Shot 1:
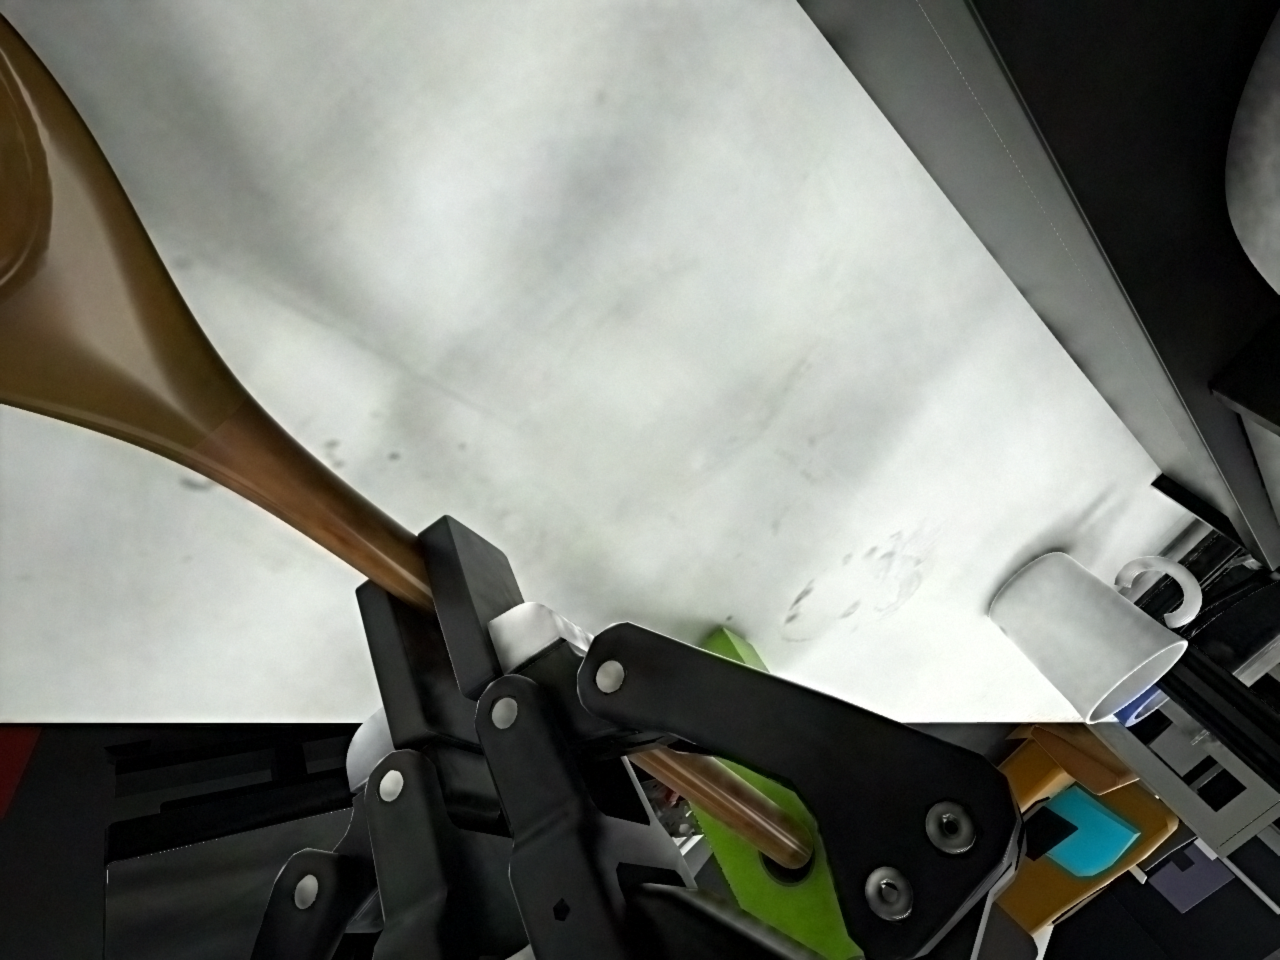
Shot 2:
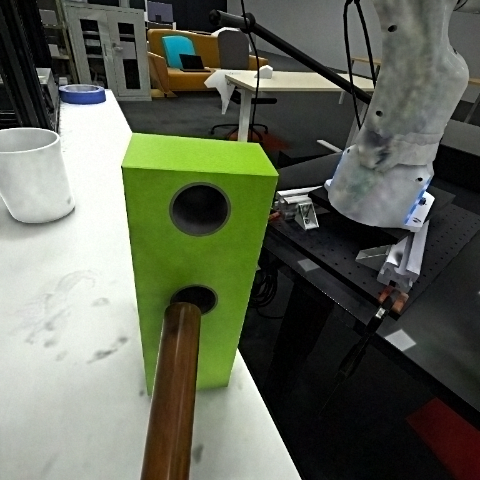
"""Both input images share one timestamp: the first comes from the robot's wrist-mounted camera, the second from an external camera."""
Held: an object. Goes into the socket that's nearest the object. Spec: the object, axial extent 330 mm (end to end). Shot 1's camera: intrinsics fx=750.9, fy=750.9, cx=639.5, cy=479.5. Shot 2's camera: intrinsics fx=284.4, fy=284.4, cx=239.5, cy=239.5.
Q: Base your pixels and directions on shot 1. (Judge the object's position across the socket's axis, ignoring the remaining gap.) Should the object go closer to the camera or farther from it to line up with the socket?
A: Farther

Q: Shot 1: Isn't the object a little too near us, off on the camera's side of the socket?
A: Yes

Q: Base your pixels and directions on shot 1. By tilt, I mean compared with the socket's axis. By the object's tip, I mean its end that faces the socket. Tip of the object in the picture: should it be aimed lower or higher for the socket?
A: higher

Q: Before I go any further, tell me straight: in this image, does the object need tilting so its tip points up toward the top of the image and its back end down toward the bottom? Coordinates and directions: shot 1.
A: Yes

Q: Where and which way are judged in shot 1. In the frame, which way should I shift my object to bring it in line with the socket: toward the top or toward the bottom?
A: bottom

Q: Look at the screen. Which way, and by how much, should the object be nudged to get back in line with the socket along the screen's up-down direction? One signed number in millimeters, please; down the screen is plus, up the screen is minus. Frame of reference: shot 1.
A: +2.4 mm
